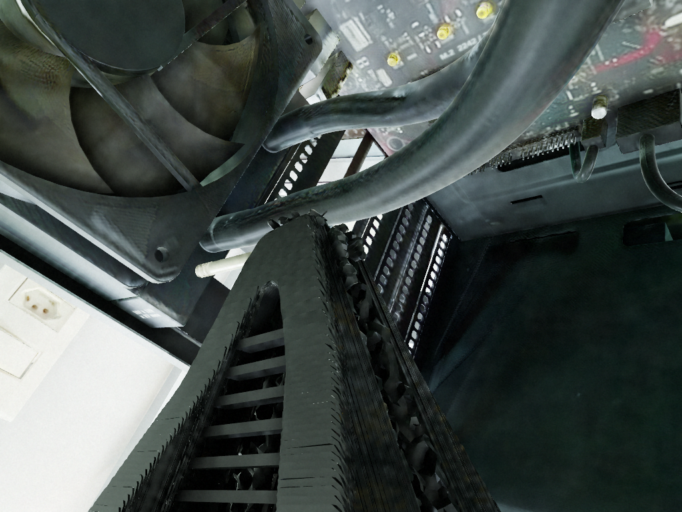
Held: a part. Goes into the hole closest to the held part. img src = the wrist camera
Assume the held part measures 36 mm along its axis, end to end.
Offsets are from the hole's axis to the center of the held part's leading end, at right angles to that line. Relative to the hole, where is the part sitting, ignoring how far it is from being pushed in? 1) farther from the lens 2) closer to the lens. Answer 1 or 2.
1

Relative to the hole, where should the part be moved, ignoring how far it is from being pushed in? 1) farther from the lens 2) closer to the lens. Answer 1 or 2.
2

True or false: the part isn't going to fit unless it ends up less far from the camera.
True

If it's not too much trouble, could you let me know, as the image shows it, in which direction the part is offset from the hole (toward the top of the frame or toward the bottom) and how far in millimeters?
Toward the bottom of the frame, 7.0 mm

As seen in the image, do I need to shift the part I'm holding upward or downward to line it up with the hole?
upward

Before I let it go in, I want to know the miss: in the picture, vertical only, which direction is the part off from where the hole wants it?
Down
